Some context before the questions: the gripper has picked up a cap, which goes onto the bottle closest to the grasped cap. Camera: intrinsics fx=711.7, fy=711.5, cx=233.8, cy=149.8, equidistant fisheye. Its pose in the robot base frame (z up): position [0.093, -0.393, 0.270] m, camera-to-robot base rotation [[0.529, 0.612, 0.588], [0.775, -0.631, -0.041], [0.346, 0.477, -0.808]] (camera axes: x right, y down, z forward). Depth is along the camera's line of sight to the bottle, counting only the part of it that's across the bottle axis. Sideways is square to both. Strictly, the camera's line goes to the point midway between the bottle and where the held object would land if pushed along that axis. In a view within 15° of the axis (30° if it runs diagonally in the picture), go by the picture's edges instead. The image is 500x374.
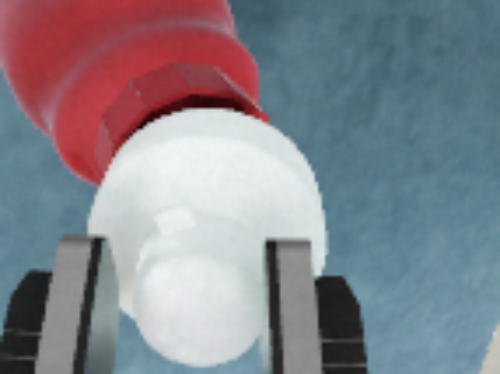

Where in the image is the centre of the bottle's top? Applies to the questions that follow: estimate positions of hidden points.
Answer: [194, 169]

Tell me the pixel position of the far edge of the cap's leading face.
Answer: [251, 295]

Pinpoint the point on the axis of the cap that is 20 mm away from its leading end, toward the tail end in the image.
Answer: [204, 266]

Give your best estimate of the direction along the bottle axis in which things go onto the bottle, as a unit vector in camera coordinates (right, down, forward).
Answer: [-0.35, -0.48, 0.81]

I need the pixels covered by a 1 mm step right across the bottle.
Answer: 4.9

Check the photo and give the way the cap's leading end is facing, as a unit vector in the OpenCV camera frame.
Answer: [0.02, -0.38, 0.92]

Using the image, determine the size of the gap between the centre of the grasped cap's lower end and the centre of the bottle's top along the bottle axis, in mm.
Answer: 11.6

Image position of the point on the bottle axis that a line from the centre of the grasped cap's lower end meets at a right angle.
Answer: [213, 200]

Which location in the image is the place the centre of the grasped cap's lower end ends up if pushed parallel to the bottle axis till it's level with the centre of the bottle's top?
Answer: [192, 180]

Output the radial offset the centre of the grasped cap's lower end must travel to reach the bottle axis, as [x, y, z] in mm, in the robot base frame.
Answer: [-1.7, 1.9, 0.0]

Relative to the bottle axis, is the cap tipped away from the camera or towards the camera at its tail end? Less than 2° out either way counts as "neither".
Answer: Towards

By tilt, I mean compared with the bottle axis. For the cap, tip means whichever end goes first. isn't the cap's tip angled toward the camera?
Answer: no

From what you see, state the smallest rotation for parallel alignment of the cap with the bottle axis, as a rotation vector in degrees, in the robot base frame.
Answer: [-13, 19, 0]

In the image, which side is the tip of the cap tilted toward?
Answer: Right

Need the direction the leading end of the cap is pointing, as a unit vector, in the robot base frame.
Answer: [0.32, 0.22, -0.92]

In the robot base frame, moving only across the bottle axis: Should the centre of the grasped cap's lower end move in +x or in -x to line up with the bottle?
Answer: -x

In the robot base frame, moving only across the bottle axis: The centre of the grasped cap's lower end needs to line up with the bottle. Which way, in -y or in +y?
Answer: +y

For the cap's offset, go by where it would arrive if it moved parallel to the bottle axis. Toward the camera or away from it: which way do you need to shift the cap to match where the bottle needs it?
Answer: Toward
